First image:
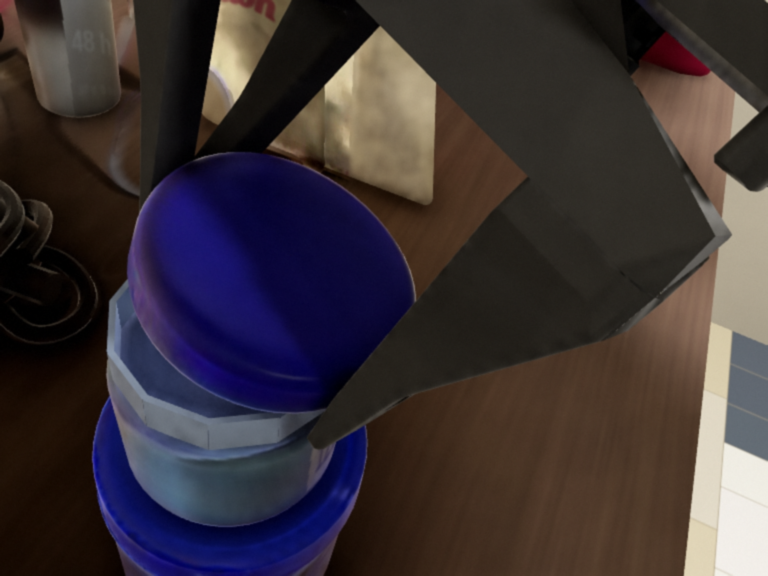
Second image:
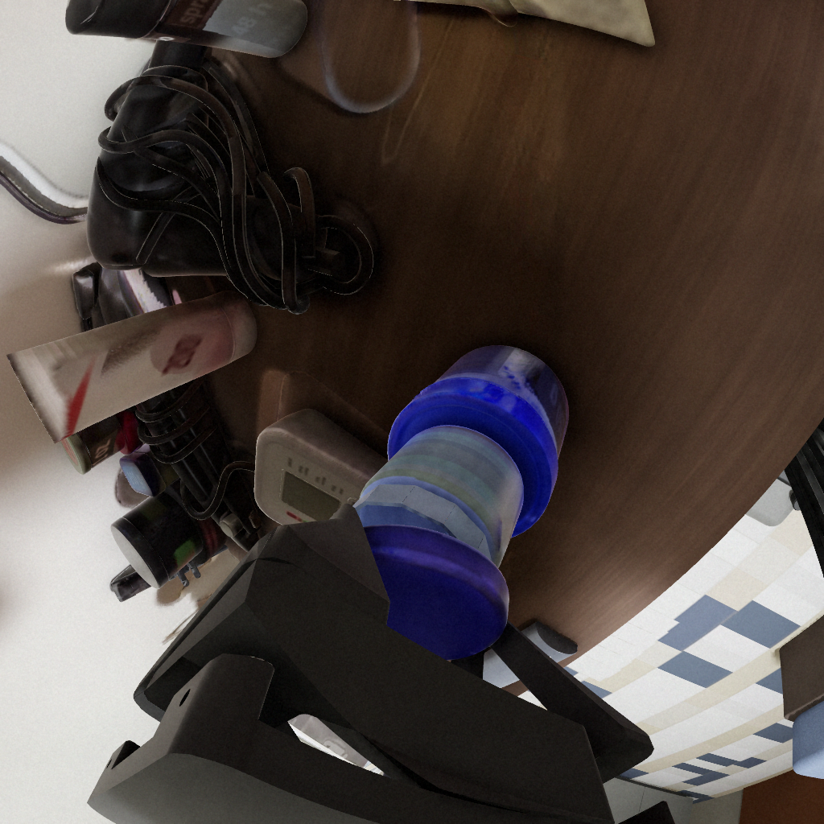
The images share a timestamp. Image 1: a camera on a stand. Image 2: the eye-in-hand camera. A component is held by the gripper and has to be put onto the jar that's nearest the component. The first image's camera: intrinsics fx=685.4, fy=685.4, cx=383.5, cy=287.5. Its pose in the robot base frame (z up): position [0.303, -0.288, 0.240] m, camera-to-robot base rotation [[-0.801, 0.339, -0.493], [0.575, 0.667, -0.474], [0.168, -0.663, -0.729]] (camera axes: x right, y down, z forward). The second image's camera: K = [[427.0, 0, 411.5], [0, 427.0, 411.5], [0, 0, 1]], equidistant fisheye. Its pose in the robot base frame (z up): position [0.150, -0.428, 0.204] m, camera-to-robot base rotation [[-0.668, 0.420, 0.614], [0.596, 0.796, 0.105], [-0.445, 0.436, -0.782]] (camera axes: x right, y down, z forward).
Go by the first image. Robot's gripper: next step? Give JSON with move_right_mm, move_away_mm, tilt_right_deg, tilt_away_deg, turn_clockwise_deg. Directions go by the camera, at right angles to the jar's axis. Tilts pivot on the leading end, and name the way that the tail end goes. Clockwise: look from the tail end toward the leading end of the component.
{"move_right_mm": -7.5, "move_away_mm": -0.2, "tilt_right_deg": -14, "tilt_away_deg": 4, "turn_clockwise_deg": 0}
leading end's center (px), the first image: (270, 293)
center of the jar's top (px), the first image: (234, 318)
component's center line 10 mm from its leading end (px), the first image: (285, 265)
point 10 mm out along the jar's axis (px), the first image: (234, 288)
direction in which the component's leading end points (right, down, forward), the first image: [-0.41, 0.59, 0.70]
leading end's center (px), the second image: (415, 585)
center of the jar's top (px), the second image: (407, 563)
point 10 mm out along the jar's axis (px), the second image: (392, 584)
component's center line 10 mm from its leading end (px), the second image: (409, 610)
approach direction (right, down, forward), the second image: [0.44, -0.44, 0.78]
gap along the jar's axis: 8.4 mm
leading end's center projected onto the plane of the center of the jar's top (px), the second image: (426, 567)
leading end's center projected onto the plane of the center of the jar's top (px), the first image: (269, 318)
